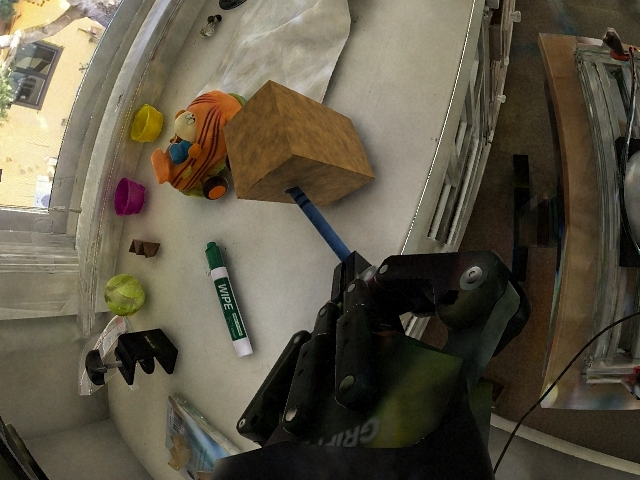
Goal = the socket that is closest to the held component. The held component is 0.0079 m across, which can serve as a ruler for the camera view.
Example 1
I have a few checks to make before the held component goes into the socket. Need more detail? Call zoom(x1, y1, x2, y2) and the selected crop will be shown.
zoom(250, 150, 350, 250)
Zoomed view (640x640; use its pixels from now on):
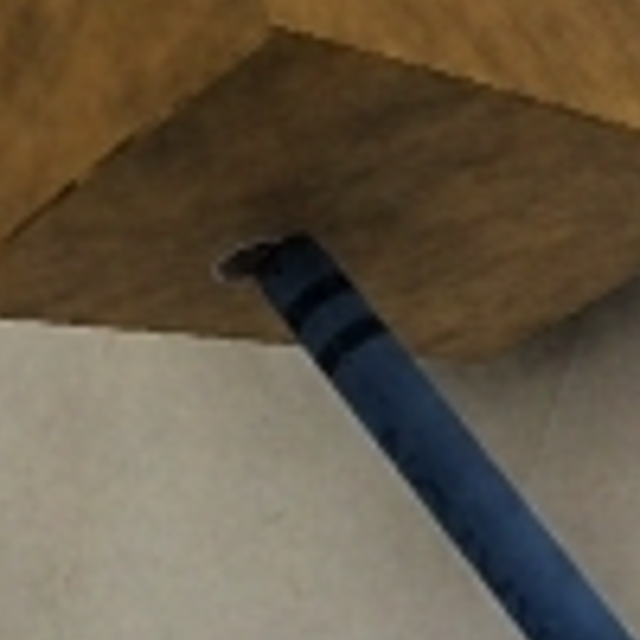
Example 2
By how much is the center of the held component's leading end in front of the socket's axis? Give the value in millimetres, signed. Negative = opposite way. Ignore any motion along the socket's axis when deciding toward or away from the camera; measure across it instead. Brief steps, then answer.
Leading end at (281, 255), socket at (259, 260)
Gap along the axis ≈ 1.7 mm
Pushed straight in, it lands at (277, 240)
Its miss has a component of 13.7 px toward the viewer
Scale that way ≈ 3.79 px/mm
Offset = 13.7 / 3.79 = 3.6 mm
Final answer: 3.6
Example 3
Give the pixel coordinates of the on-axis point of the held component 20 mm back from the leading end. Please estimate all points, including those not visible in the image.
(396, 402)
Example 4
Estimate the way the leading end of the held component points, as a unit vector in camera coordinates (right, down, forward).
[-0.59, -0.77, 0.25]
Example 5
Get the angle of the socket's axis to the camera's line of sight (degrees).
67 degrees
